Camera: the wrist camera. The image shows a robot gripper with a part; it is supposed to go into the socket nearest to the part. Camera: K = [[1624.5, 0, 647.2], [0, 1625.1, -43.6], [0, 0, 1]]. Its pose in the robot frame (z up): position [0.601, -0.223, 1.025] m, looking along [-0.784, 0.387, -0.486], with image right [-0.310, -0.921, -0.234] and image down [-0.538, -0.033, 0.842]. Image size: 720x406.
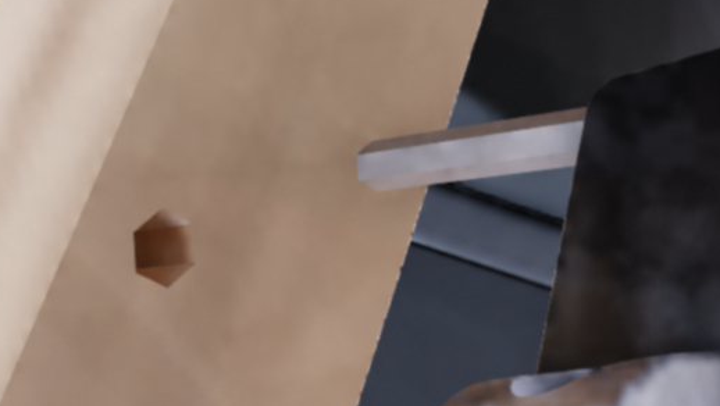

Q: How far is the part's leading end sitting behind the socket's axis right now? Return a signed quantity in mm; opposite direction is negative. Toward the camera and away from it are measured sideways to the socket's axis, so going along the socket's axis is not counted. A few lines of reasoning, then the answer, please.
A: Leading end at (374, 166), socket at (164, 247)
Gap along the axis ≈ 32.3 mm
Pushed straight in, it lands at (176, 196)
Its miss has a component of 16.3 px away from the viewer
Scale that way ≈ 8.98 px/mm
Offset = 16.3 / 8.98 = 1.8 mm
Final answer: 1.8

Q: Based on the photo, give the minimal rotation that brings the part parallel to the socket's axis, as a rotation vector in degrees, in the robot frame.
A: [-1, 0, 3]

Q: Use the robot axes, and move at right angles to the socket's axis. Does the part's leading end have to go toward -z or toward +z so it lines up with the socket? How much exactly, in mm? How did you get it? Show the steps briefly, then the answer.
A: Move toward the bottom of the picture ≈ 4.9 mm, along [-0.48, -0.20, 0.86]
Move away from the viewer ≈ -1.8 mm, along [-0.79, -0.33, -0.52]
z: 4.9 × 0.86 + -1.8 × -0.52 = 5.2 mm
Final answer: +z, 5.2 mm

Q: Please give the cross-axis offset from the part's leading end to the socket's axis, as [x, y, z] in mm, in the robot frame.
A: [-0.9, -0.4, 5.1]

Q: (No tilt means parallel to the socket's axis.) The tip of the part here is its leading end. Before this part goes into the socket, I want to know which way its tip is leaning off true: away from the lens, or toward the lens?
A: Toward the lens

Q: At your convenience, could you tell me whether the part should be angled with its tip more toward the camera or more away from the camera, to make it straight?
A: Away

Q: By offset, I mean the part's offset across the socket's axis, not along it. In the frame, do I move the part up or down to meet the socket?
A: down
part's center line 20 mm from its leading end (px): (539, 142)
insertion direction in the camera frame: [-0.73, 0.18, 0.66]
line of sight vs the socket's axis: 31 degrees
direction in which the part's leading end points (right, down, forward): [-0.76, 0.17, 0.62]
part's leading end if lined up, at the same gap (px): (363, 225)
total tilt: 3 degrees
